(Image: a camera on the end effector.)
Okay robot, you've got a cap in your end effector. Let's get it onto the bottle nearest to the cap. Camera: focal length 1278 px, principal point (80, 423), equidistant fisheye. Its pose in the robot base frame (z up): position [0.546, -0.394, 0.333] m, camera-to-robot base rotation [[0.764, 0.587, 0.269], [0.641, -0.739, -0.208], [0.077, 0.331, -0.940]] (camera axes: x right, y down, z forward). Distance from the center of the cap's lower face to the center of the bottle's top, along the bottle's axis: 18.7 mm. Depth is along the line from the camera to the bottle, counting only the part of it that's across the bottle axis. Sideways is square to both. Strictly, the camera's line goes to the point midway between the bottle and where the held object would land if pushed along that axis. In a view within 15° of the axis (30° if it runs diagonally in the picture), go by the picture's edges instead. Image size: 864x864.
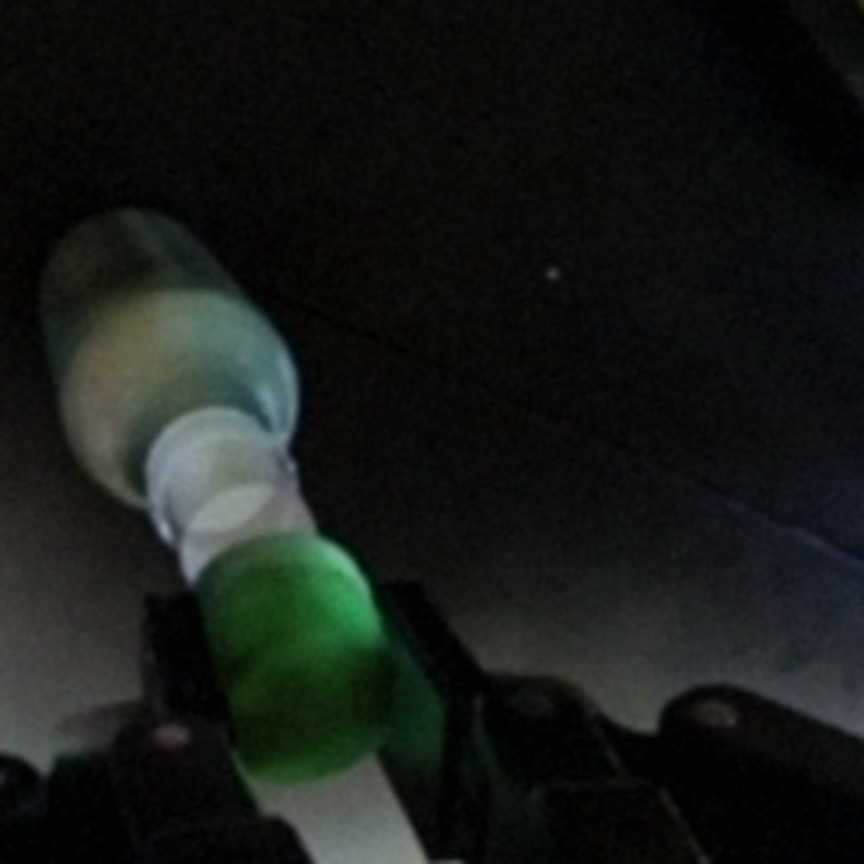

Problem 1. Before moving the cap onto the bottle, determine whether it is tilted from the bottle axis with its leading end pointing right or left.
right
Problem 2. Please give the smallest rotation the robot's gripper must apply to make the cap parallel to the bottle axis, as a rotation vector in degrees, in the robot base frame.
[-7, -4, 0]
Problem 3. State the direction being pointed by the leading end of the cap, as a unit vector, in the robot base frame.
[-0.07, 0.13, -0.99]
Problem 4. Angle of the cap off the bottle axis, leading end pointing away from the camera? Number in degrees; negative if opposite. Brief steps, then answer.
If it were straight, the cap would be seen about 31° from end-on
It's seen about 38° from end-on
Its tail end leans 38 - 31 = 7° farther from the camera, so its leading end points closer to the camera
Final answer: -7
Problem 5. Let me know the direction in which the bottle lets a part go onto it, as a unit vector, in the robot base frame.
[0.00, 0.00, -1.00]
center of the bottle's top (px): (249, 548)
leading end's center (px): (273, 607)
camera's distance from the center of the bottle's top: 19.1 cm
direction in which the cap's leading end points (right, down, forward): [-0.05, -0.46, 0.89]
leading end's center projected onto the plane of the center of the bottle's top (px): (247, 550)
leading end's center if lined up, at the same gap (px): (276, 606)
